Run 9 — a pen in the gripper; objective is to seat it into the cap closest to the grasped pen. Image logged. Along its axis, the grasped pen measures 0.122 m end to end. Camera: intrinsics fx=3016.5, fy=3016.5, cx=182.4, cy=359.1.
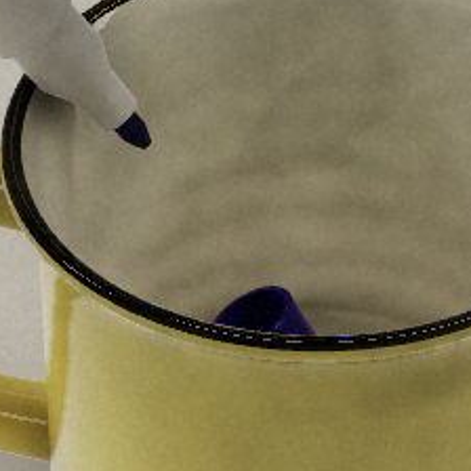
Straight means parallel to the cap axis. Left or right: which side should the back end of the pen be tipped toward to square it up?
Right
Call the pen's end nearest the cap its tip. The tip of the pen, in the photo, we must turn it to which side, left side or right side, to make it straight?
left
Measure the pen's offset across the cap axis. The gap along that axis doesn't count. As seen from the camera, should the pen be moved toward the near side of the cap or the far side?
near
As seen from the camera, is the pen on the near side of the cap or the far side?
far
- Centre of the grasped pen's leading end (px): [148, 146]
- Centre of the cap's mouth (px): [249, 317]
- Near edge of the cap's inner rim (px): [260, 335]
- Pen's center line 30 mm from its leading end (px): [27, 15]
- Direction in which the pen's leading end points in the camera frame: [0.61, 0.63, 0.47]
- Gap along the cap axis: 35 mm
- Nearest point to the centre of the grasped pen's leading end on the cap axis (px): [143, 159]
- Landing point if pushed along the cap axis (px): [253, 304]
